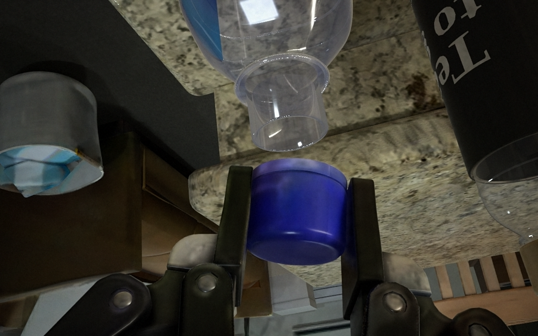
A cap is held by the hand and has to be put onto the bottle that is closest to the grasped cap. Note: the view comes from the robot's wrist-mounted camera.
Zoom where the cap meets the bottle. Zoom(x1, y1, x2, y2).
zoom(200, 70, 410, 280)
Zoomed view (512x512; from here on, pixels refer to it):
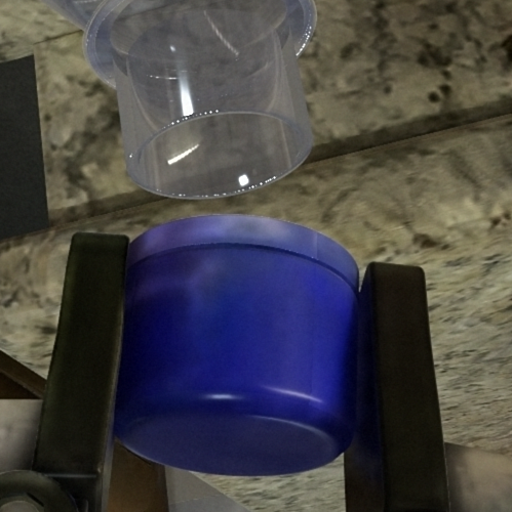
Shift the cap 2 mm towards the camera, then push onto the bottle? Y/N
No. Swing the cap's tail end 11.4 deg right and 5.3 deg away from the camera, pivoting on its leading end. Then make that move, and push it straight on.
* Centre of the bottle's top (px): [219, 155]
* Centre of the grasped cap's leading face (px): [239, 271]
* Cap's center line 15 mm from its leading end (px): [232, 380]
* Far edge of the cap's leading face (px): [245, 320]
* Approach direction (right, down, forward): [-0.13, -0.90, 0.41]
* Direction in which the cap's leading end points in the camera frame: [0.08, -0.88, 0.47]
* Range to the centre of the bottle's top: 15.0 cm
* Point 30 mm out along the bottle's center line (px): [255, 368]
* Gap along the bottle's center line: 16 mm
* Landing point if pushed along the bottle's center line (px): [221, 162]
